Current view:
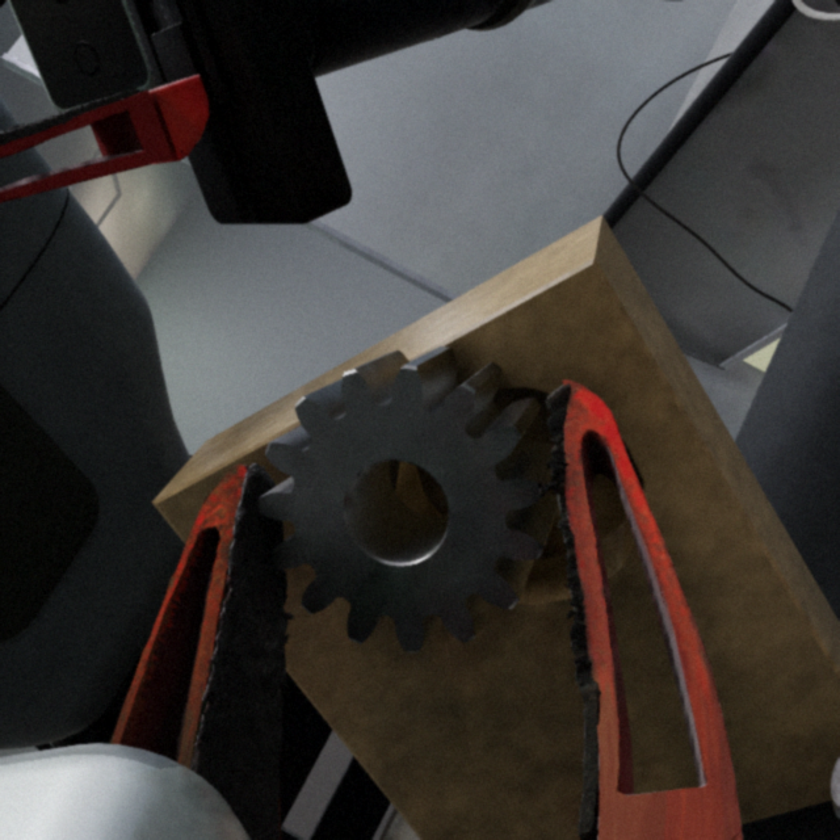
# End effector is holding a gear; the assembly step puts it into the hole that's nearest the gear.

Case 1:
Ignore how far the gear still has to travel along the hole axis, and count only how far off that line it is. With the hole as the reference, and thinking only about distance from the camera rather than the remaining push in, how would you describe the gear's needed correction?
Further from the camera
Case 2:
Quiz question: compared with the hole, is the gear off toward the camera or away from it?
Toward it
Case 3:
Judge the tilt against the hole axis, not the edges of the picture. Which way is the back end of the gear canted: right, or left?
It's canted left.
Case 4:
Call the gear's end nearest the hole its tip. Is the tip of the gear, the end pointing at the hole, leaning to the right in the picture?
Yes
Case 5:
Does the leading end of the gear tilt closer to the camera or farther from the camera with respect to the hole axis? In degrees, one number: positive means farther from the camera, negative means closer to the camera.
15
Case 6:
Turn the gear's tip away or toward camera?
toward
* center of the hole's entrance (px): (517, 501)
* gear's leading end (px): (433, 472)
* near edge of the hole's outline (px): (554, 393)
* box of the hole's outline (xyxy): [396, 388, 644, 604]
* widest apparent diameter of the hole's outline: 252 px
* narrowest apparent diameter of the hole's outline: 213 px
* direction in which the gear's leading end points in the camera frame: [0.23, -0.18, 0.96]
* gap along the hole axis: 5.6 mm
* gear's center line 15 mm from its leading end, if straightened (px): (414, 519)
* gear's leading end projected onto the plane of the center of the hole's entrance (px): (440, 457)
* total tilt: 16°
